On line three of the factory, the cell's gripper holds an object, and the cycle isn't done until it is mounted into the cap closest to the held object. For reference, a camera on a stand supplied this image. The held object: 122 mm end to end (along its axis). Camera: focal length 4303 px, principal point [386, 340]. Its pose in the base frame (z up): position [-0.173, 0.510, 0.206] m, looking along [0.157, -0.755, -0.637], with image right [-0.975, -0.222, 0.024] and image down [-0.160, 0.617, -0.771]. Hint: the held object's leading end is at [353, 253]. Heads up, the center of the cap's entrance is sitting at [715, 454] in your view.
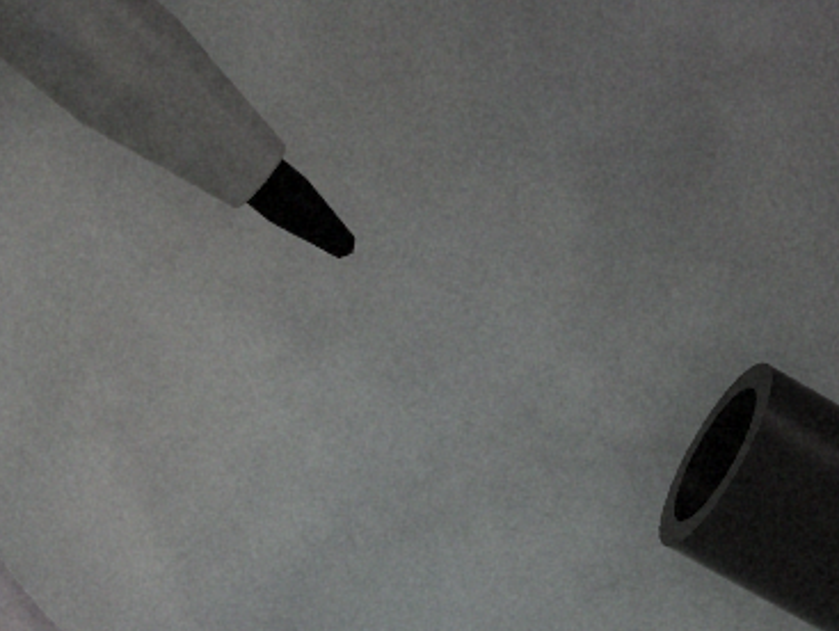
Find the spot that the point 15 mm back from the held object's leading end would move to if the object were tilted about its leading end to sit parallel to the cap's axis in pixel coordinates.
[132, 129]
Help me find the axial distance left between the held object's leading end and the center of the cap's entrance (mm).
26.8
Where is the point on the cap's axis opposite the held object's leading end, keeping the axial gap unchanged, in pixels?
[340, 243]
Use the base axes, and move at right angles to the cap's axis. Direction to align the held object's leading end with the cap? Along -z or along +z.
-z
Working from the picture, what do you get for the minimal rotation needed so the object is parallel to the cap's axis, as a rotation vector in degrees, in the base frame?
[-3, 7, 6]
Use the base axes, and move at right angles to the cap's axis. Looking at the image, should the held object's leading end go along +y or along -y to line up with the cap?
-y
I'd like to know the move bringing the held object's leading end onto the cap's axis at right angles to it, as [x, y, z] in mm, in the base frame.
[1.8, -4.6, -3.2]
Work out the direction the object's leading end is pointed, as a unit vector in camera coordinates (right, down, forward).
[0.77, 0.62, 0.17]
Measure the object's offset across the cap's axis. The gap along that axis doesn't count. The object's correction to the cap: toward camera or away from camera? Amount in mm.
Away from camera, 5.9 mm.
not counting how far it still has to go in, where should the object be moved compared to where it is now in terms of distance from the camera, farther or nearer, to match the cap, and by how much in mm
farther, 5.9 mm
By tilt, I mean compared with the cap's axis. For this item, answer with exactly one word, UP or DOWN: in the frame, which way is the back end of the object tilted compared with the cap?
UP
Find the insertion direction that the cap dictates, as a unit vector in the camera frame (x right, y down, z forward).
[0.86, 0.48, 0.18]
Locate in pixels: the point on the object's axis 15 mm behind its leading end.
[157, 93]
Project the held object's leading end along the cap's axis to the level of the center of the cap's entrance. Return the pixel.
[736, 468]
